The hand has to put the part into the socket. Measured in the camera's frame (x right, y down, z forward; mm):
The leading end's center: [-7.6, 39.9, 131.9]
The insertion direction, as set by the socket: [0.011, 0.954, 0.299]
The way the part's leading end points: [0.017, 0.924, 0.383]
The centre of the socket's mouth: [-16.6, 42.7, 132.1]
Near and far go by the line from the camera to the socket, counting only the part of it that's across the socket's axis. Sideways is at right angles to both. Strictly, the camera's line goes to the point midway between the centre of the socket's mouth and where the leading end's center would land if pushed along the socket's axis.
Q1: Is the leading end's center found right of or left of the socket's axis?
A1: Right
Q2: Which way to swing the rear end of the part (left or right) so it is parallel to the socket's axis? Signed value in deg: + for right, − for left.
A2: 1.0
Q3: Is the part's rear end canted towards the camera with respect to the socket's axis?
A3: Yes
